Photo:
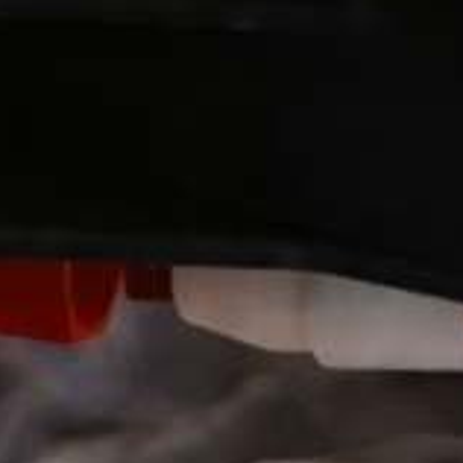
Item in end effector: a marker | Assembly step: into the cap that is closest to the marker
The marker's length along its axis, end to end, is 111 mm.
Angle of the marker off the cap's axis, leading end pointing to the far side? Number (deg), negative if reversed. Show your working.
If it were straight, the marker would be seen about 71° from end-on
It's seen about 67° from end-on
Its back end leans 71 - 67 = 4° to the near side, so its leading end points to the far side
=> 4
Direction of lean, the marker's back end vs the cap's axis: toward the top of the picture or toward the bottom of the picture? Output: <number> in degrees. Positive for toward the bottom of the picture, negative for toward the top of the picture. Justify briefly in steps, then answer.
Leading end at [127, 271]
10 mm back along its center line: [231, 270]
If it were straight, that would be at [232, 283]
The difference has a component of 12.6 px toward the top of the picture
At about 11.39 px/mm, that's 12.6 / 11.39 = 1.1 mm
Its back end leans asin(1.1 / 10) = 6° that way, so its leading end points toward the bottom of the picture
=> -6
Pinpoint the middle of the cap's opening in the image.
[98, 252]
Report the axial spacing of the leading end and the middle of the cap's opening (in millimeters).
2.8 mm
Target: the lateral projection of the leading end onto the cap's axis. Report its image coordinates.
[126, 255]
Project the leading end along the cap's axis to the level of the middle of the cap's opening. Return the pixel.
[99, 268]
